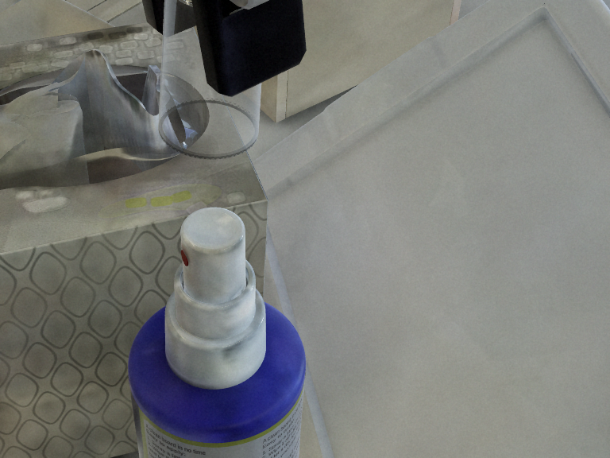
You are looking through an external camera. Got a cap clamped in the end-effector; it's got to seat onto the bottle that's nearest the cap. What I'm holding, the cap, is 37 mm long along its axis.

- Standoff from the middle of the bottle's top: 2.96 cm
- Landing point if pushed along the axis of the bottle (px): [211, 219]
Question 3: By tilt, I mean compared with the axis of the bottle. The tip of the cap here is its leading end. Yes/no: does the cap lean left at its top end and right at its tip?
no
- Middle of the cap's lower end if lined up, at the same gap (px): [209, 137]
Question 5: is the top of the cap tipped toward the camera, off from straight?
no
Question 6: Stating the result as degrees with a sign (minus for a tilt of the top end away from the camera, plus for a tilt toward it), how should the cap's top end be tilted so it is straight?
+5°
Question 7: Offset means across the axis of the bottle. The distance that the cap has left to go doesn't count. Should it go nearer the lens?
Yes
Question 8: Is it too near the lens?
No
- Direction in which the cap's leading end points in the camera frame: [-0.10, 0.75, 0.65]
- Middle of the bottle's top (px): [212, 227]
